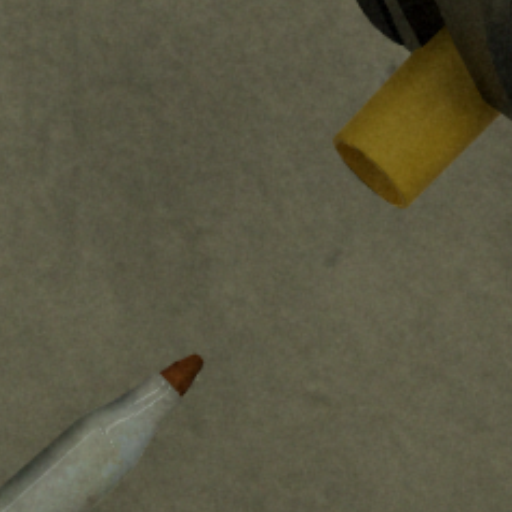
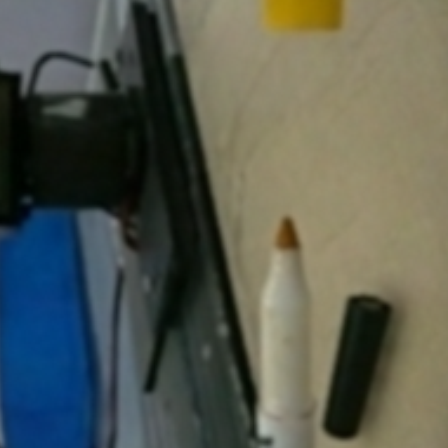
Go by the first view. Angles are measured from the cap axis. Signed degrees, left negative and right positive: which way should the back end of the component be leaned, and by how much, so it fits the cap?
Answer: +3.6°
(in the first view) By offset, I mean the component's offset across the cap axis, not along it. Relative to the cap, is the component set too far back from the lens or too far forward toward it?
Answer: Too far forward toward the lens, 2.6 mm.
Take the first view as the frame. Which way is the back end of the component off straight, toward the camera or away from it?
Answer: Away from the camera, by 3.3°.
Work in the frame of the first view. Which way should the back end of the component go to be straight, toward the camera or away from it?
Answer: Toward the camera, by 3.3°.
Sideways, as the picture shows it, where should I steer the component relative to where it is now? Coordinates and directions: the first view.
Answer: Further left
